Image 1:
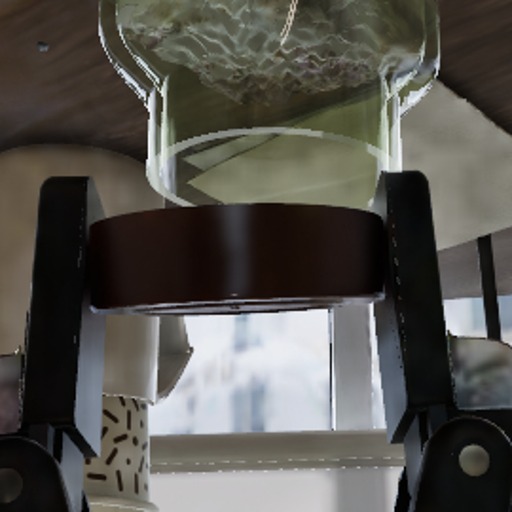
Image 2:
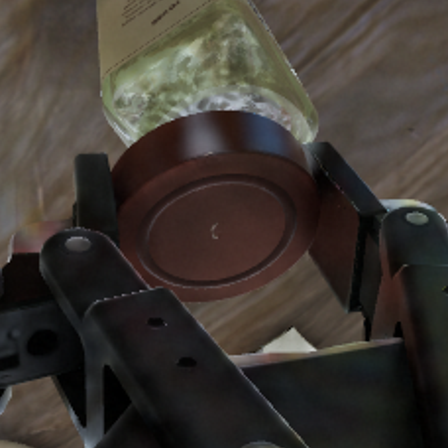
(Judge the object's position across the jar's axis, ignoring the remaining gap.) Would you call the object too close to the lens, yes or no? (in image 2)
No
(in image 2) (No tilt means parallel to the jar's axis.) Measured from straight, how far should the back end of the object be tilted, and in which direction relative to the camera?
11°, toward the camera
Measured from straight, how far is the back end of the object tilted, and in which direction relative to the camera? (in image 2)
11°, away from the camera
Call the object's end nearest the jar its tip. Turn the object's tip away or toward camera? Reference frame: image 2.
away
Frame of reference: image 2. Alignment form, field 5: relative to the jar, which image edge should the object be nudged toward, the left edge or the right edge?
Right edge
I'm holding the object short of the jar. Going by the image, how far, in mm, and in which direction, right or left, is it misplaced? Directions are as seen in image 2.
6.4 mm, left
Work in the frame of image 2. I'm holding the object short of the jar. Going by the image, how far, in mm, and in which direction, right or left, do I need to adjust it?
6.4 mm, right
